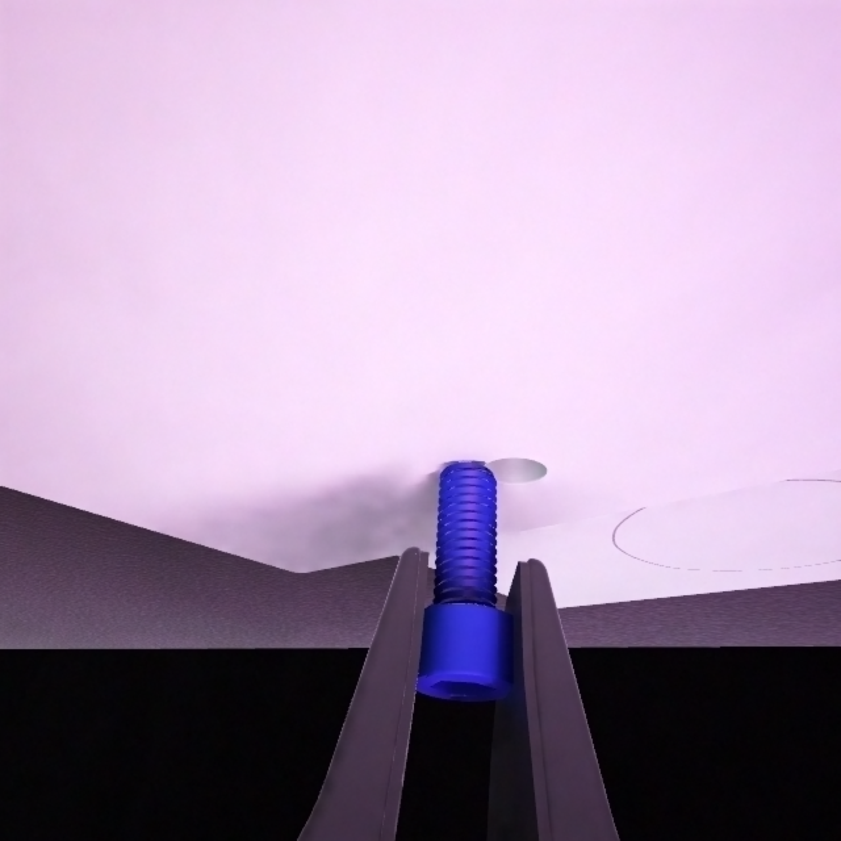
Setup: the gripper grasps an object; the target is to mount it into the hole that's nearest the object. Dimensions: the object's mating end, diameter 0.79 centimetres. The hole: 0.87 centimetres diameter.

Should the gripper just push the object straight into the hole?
No. Swing the object's rear end 8 degrees farther from the camera, pivoting on its leading end. Shift the object 6.4 mm right and 0.7 mm farther from the camera. Then push it straight in.
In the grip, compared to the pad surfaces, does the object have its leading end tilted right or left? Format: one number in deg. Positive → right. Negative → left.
-2
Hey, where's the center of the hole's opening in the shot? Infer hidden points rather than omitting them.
(514, 472)
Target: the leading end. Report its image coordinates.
(468, 477)
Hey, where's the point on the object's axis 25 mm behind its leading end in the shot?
(463, 663)
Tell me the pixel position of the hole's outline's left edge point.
(482, 471)
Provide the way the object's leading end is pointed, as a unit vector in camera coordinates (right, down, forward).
[0.07, -0.81, 0.59]
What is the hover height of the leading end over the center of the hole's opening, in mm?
1.3 mm
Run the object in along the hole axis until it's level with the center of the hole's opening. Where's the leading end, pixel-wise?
(468, 469)
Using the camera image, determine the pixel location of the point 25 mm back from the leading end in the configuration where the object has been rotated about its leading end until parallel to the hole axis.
(462, 669)
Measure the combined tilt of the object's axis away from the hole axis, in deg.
8 degrees
